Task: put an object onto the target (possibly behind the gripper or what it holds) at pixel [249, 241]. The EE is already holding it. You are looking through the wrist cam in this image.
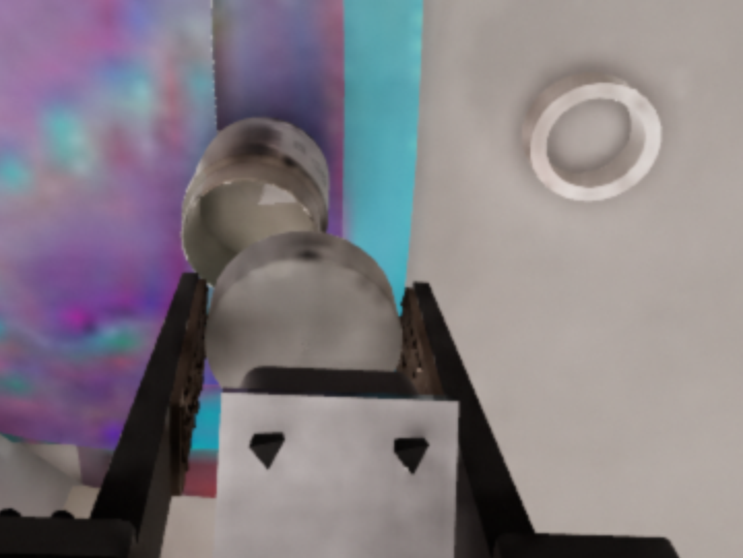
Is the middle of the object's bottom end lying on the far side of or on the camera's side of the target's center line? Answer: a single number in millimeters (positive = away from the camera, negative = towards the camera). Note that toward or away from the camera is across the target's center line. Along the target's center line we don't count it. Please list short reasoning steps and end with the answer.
Leading end at (302, 311), target at (249, 241)
Gap along the axis ≈ 40.6 mm
Pushed straight on, it lands at (308, 236)
Its miss has a component of 13.8 px towards the camera
Scale that way ≈ 2.71 px/mm
Offset = 13.8 / 2.71 = 5.1 mm
=> -5.1
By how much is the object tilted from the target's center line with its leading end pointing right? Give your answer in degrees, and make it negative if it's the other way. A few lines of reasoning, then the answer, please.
Leading end at (302, 311)
10 mm back along its center line: (303, 333)
If it were straight, that would be at (301, 334)
The difference has a component of 2.3 px right
At about 3.9 px/mm, that's 2.3 / 3.9 = 0.6 mm
Its rear end leans asin(0.6 / 10) = 3° that way, so its leading end points left
=> -3
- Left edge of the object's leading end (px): (211, 300)
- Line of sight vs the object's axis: 34 deg
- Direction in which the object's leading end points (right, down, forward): [-0.01, -0.34, 0.94]
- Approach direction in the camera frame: [0.05, -0.36, 0.93]
